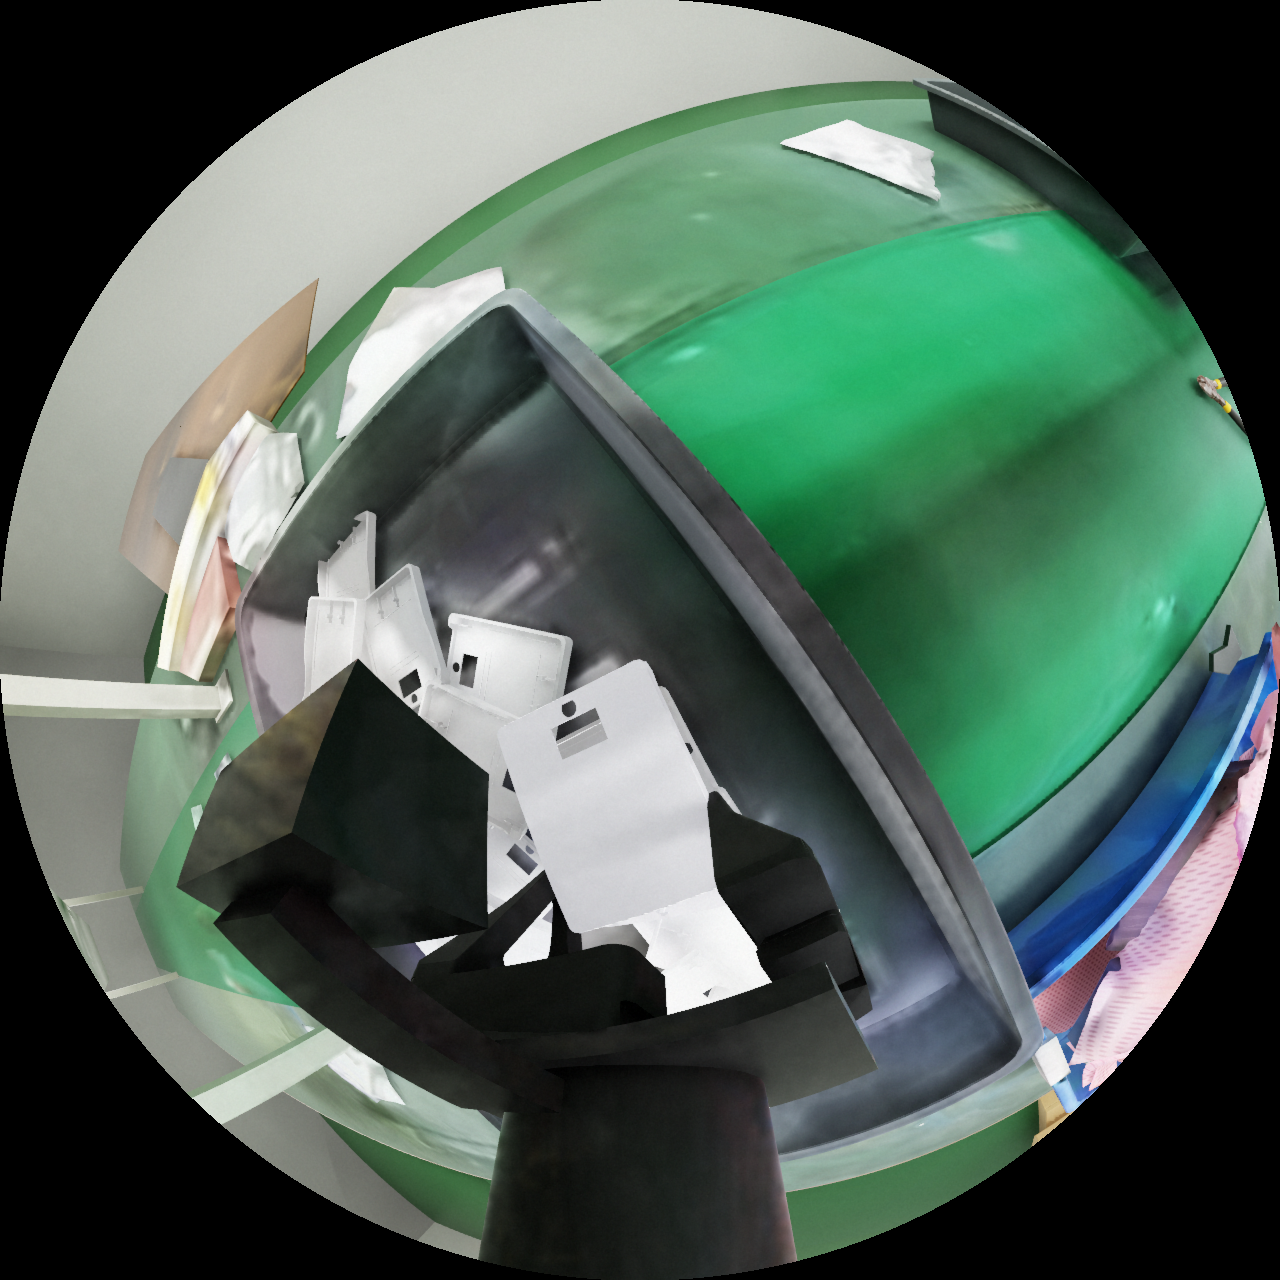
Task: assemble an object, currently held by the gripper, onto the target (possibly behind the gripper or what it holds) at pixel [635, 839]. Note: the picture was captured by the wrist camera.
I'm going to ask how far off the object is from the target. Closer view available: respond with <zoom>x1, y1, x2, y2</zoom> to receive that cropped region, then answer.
<zoom>430, 460, 910, 940</zoom>
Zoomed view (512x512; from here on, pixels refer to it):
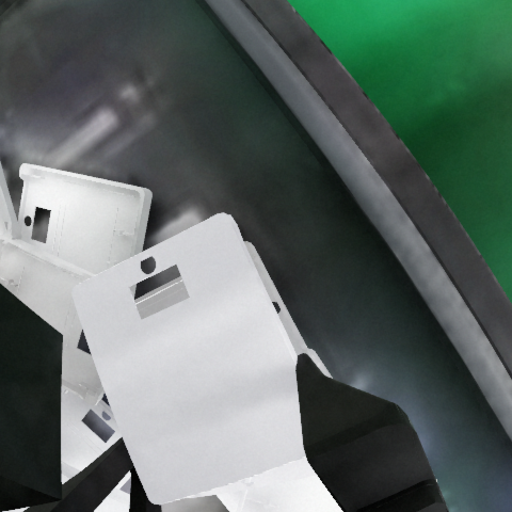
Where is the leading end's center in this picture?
(196, 363)
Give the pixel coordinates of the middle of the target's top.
(218, 405)
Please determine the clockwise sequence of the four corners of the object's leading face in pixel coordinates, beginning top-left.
(82, 290), (233, 215), (335, 438), (162, 499)
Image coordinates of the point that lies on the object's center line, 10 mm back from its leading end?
(187, 365)
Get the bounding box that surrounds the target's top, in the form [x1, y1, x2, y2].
[118, 285, 326, 500]
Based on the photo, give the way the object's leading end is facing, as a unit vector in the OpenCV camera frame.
[0.26, 0.28, 0.92]
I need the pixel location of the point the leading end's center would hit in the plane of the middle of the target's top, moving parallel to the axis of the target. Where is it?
(221, 344)
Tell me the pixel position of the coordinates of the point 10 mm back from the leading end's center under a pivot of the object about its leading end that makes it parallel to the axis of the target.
(186, 371)
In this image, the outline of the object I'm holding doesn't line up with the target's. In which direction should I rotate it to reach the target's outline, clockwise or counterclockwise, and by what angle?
Clockwise, 7°.
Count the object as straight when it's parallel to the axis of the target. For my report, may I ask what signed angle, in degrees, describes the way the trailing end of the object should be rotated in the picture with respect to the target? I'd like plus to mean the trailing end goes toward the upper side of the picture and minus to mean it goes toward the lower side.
-12°
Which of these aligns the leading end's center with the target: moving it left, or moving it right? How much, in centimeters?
0.1 cm left
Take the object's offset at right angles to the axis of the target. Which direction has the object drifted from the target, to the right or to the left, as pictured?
It has drifted to the right.
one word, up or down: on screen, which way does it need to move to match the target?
down
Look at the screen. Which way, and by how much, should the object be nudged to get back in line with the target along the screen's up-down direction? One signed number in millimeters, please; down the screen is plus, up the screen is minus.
+27 mm
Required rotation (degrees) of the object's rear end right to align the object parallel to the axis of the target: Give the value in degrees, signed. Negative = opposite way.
0
